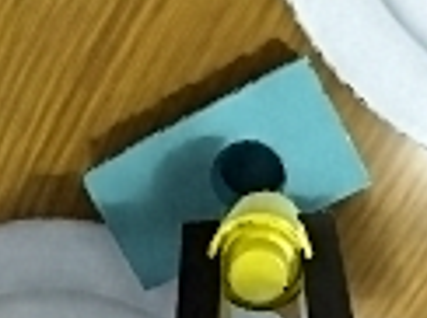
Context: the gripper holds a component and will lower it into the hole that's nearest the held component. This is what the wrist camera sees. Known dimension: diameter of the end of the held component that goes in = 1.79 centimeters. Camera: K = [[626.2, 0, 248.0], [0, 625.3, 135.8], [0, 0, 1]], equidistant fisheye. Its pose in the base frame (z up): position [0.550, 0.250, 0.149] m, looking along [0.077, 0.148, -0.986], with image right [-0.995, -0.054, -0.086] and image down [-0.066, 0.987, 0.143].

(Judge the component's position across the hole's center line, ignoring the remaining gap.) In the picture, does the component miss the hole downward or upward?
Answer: It misses downward in the picture.
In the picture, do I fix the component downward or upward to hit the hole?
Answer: Fix it upward in the picture.
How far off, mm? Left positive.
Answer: -6.0 mm
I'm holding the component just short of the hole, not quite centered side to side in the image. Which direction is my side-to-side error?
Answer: Rightward.
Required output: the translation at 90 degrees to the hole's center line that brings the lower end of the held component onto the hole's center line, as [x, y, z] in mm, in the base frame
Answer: [6.2, -3.9, 0.0]
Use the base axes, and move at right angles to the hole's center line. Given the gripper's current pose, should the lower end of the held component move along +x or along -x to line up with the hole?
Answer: +x
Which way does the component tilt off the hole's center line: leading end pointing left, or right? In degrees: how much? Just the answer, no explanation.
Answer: 1 degree left
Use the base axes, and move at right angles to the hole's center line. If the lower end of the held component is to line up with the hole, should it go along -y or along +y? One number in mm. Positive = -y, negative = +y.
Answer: 3.9
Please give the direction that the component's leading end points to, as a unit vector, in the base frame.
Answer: [0.02, -0.02, -1.00]
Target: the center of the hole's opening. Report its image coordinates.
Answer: (248, 177)
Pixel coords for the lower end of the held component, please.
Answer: (265, 227)
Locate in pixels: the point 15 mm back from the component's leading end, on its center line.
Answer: (261, 251)
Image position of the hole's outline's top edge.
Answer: (248, 140)
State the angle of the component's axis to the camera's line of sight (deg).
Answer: 18
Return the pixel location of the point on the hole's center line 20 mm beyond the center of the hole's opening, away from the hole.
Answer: (240, 196)
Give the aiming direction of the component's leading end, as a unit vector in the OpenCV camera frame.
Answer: [0.07, -0.16, 0.98]
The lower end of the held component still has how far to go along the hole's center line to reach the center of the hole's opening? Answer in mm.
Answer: Hard to tell from nearly end-on: roughly 22 to 38 mm. A side view would help.
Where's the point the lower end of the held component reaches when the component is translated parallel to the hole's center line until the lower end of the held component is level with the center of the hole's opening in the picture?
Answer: (272, 194)
